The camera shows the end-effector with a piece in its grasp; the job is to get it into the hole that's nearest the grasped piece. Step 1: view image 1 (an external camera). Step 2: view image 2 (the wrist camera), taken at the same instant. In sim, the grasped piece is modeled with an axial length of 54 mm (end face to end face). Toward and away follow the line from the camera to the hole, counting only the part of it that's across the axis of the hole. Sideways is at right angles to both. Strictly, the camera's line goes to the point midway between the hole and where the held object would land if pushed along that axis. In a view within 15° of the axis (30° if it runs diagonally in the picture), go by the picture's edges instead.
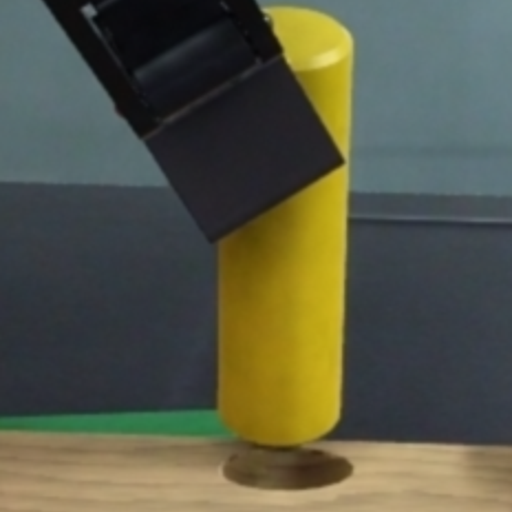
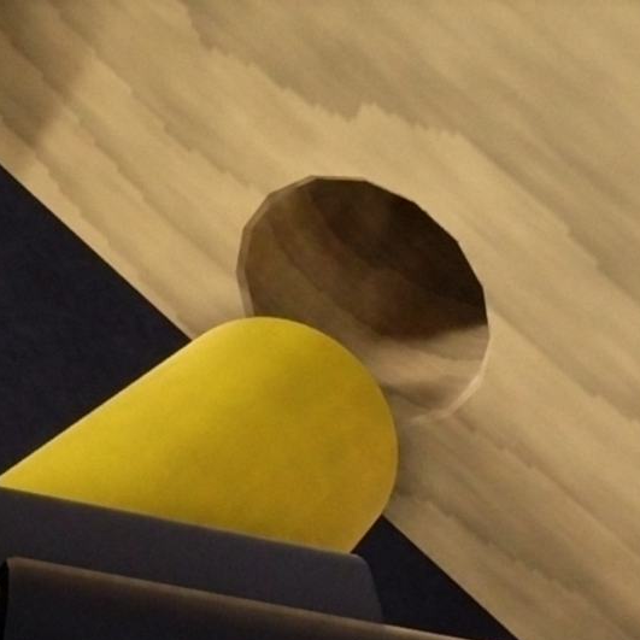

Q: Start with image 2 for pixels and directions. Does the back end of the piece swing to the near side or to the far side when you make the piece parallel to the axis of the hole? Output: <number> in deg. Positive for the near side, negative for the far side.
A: -17

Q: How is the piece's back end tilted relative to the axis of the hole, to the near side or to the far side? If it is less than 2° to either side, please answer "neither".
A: near side

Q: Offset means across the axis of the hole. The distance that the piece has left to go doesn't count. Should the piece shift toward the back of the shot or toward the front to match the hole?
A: Toward the front

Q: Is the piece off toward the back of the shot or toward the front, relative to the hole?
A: Toward the back
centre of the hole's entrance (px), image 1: (285, 468)
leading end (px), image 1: (279, 416)
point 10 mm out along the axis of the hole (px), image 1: (286, 392)
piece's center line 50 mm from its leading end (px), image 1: (285, 63)
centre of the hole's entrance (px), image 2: (360, 305)
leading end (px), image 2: (280, 435)
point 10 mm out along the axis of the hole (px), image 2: (279, 391)
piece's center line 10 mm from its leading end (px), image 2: (217, 494)
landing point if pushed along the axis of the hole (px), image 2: (312, 400)
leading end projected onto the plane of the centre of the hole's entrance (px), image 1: (278, 447)

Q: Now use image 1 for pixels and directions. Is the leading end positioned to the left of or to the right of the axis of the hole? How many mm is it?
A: left, 0.9 mm

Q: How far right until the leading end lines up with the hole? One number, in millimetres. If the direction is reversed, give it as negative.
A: 0.9

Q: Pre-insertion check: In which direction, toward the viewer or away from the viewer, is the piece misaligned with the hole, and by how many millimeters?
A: Away from the viewer, 8.6 mm
